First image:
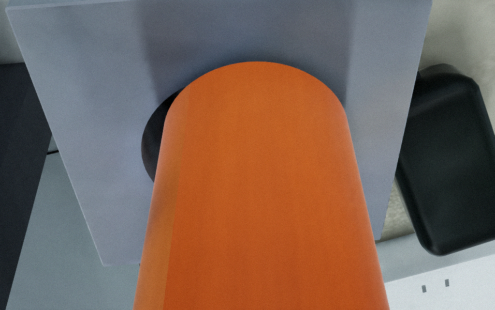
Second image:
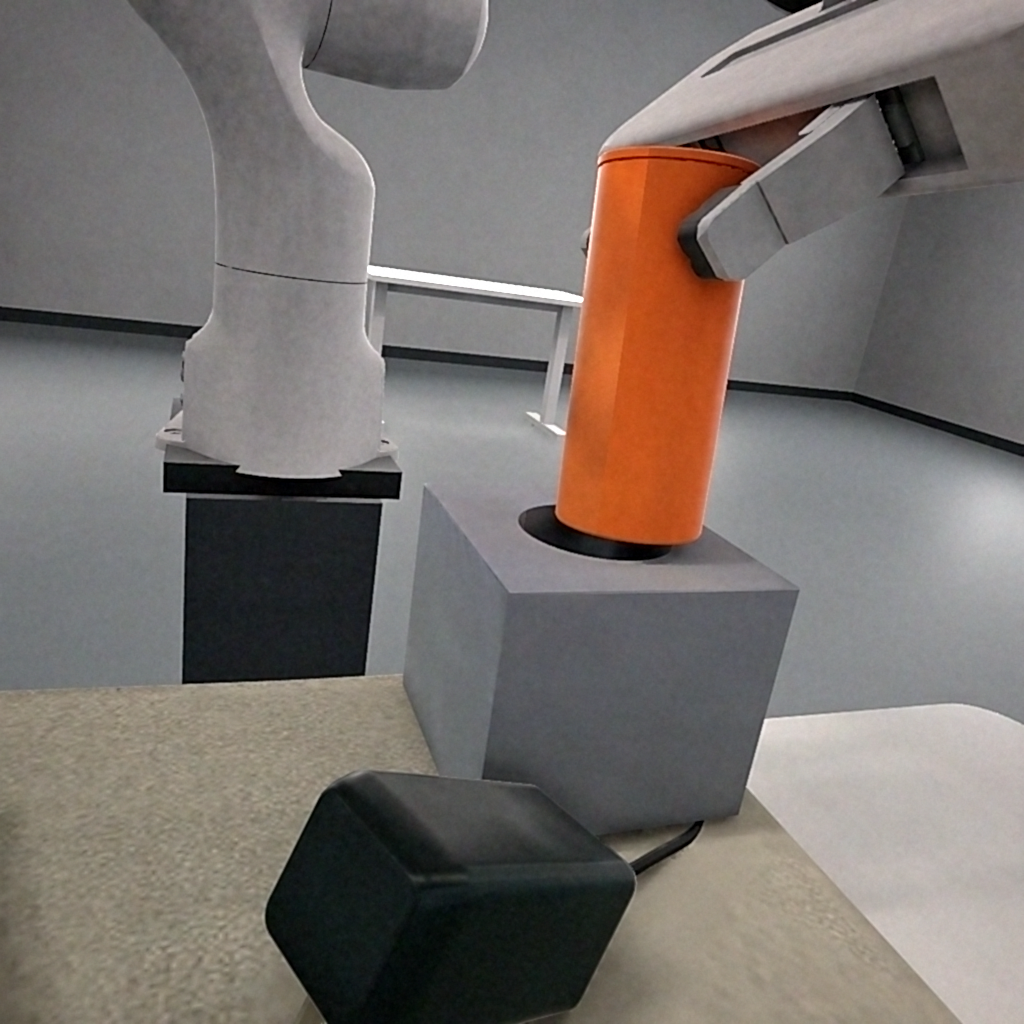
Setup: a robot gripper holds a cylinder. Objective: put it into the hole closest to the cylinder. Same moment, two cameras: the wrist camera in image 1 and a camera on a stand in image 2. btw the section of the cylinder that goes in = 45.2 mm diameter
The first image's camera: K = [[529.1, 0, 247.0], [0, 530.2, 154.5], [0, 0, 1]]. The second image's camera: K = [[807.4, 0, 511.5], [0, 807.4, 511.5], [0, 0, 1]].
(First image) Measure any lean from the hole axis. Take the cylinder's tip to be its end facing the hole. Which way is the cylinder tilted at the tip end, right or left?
Right
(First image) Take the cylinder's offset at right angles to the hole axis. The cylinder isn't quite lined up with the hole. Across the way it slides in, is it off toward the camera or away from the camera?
toward
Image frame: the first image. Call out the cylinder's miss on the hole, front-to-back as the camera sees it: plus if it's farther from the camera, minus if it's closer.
-7.6 mm
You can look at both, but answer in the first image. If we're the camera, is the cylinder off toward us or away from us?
toward us
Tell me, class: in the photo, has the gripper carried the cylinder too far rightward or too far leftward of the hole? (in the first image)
It has carried it too far rightward.
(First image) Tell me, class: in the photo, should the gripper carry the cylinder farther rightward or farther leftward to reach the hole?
It should carry it farther leftward.
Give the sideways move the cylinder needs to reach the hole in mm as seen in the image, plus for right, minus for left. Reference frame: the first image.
-5.4 mm
